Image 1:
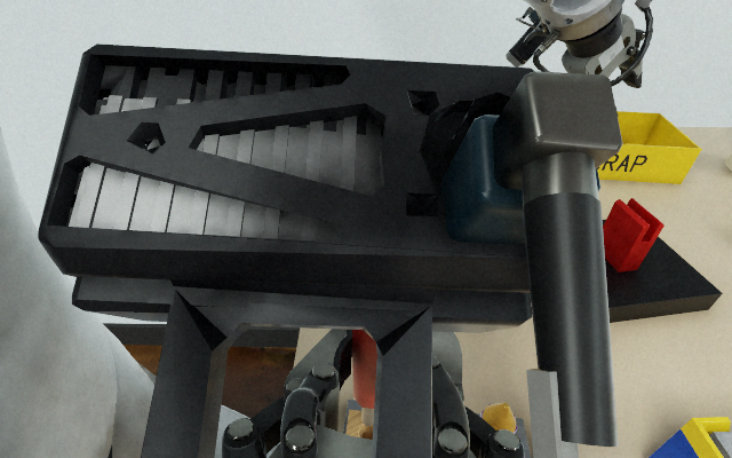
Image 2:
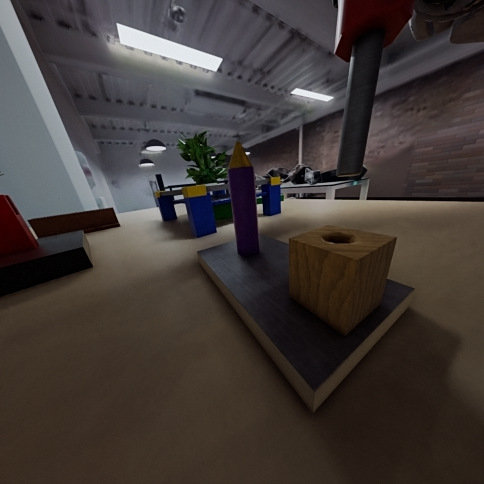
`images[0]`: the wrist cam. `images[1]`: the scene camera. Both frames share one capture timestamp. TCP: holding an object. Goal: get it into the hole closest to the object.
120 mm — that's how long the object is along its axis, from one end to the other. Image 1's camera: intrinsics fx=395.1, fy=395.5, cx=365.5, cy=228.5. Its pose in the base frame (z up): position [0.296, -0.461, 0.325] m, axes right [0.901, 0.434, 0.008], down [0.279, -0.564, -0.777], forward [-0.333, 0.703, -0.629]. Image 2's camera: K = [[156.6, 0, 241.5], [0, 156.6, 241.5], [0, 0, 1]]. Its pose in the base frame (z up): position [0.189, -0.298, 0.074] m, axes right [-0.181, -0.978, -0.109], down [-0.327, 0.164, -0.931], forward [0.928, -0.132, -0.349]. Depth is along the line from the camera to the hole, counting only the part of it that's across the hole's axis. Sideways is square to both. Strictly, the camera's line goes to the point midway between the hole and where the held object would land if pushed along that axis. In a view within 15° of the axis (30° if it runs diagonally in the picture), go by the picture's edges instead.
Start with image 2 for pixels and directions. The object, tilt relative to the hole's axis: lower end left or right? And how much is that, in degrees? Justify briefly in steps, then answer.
Lower end at [348, 175]
30 mm back along its center line: [362, 80]
If it were straight, that would be at [359, 77]
The difference has a component of 3.5 px right
At about 3.95 px/mm, that's 3.5 / 3.95 = 0.9 mm
Its top leans asin(0.9 / 30) = 2° that way, so its lower end points left
Final answer: left, 2°

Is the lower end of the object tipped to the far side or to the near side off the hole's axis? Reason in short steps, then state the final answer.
Lower end at [348, 175]
30 mm back along its center line: [362, 80]
If it were straight, that would be at [359, 77]
The difference has a component of 3.6 px to the far side
At about 1.38 px/mm, that's 3.6 / 1.38 = 2.6 mm
Its top leans asin(2.6 / 30) = 5° that way, so its lower end points to the near side
Final answer: near side

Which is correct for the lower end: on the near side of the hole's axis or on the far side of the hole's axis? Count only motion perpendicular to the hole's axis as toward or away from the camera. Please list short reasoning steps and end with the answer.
Image 2: lower end at [348, 175], hole at [338, 237]
Image 1: lower end at [368, 419], hole at [367, 433]
Let g be the gap along the axis, d the offset away from image 2's camera, and s the offset to the right in image 2
s ≈ 0.9 mm
In image 2 it looks 24.8 mm out along the axis: 0.94 g + 0.33 d = 24.8
In image 1 it looks 7.7 mm out along the axis: 0.4 g - 0.84 d - 0.37 s = 7.7
Solving: g = 25.5 mm, d = 2.6 mm
Final answer: far side

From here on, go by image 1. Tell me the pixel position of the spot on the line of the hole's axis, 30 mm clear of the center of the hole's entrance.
[368, 411]

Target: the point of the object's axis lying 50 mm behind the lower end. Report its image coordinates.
[370, 384]

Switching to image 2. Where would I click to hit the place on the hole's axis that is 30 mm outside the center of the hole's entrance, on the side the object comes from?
[346, 162]

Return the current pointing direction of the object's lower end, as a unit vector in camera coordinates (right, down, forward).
[0.04, 0.95, 0.30]

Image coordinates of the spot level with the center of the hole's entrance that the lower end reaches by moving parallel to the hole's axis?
[340, 235]

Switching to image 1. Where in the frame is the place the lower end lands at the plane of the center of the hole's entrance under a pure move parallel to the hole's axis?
[368, 437]
